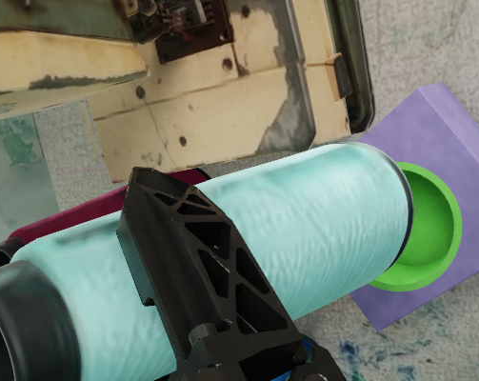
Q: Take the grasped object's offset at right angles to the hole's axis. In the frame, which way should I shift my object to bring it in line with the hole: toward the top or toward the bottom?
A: bottom
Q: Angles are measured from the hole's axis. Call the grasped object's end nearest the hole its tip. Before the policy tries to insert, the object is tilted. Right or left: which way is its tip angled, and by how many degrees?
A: Right, 6 degrees
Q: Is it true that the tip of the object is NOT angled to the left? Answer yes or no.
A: yes
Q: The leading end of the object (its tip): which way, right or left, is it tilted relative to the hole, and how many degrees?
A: Right, 6°
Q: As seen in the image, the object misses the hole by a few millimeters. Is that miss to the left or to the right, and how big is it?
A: To the left, 2.7 mm
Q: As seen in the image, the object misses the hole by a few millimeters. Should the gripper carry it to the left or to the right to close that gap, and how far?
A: To the right, 2.7 mm
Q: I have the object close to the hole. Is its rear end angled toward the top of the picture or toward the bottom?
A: Top
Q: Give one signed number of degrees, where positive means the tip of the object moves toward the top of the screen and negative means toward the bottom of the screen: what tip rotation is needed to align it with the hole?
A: 3
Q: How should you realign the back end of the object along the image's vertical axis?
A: Tilt it down
